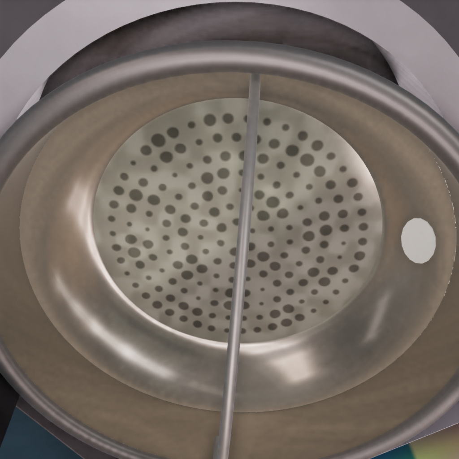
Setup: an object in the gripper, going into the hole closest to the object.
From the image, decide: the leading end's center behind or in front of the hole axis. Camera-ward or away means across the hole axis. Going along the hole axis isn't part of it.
In front
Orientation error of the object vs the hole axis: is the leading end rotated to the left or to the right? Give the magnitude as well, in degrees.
Right, 6.0°
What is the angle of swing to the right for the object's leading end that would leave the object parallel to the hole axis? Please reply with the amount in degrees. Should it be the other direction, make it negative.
-6.0
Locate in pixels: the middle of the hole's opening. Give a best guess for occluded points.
[231, 246]
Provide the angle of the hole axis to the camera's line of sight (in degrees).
34.3°
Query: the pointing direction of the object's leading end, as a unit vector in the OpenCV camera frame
[0.04, -0.54, 0.84]
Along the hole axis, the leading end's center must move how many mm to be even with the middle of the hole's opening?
2.3 mm
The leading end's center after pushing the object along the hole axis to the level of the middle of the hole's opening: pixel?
[234, 224]
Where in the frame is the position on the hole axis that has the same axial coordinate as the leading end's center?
[232, 257]
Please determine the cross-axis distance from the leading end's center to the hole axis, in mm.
3.3 mm
